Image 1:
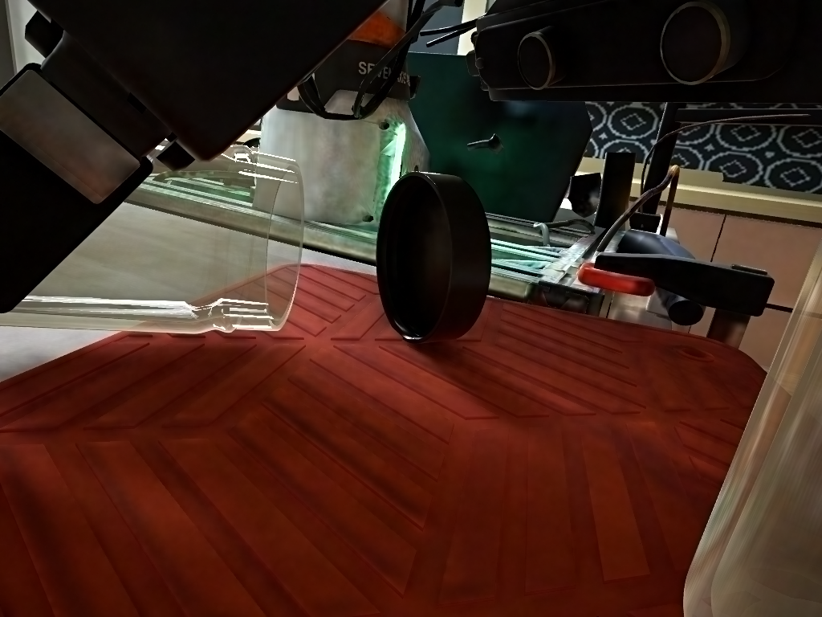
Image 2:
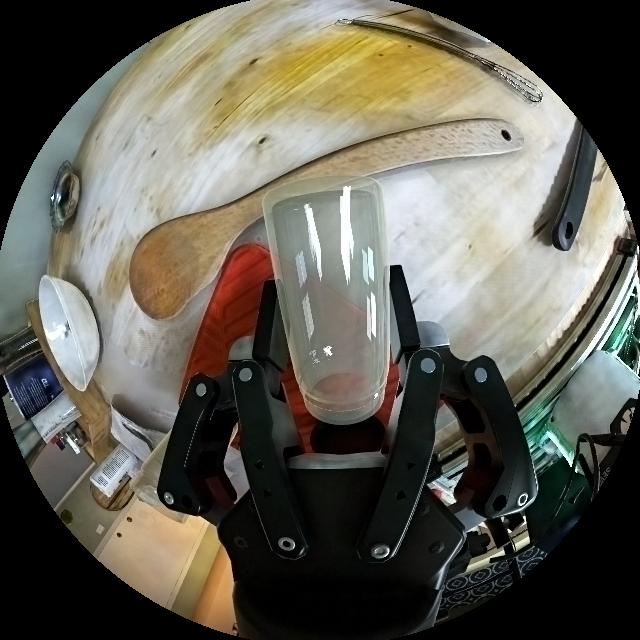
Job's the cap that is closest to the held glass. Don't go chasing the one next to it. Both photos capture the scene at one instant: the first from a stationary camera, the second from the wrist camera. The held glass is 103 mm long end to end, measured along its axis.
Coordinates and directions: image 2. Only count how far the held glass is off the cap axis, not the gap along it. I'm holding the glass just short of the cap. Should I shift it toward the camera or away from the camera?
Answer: I should shift it away from the camera.

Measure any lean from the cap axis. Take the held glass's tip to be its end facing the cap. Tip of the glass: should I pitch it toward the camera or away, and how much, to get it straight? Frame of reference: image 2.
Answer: Toward, 7°

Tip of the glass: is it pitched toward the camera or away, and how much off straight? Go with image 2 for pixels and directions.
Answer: Away, 7°

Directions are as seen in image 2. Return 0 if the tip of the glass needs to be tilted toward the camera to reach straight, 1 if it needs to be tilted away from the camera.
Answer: 0
